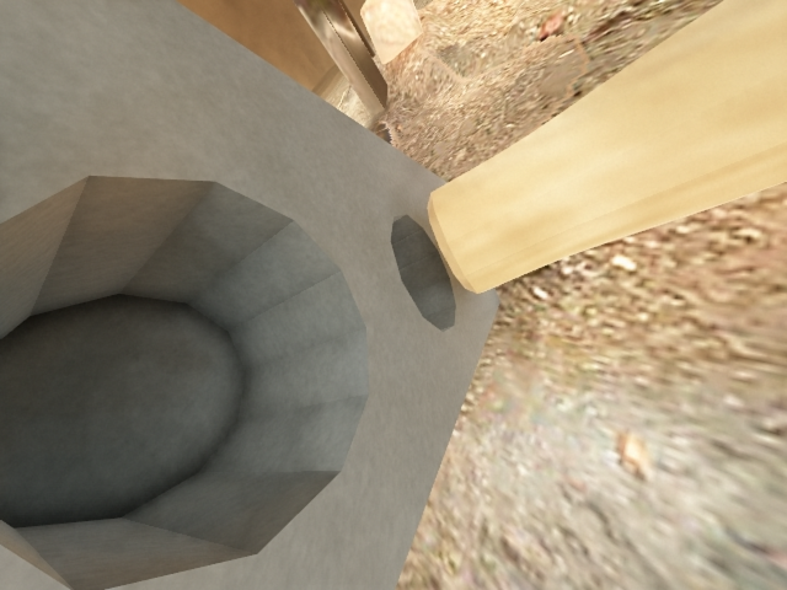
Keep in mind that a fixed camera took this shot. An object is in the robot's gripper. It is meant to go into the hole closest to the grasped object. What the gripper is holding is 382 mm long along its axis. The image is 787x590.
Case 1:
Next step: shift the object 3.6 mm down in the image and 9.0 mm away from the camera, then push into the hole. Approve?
No. That move goes the wrong way. Tilt the object's tail end 4° toward the camera, pivoting on its leading end. Shift the object 3.6 mm down in the image and 9.0 mm toward the camera. Then guide it straight in.
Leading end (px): [450, 247]
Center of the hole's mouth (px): [427, 271]
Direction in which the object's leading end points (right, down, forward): [-0.82, 0.38, 0.42]
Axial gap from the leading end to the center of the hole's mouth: 6.1 mm
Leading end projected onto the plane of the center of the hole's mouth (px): [432, 255]
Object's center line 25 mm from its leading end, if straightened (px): [541, 204]
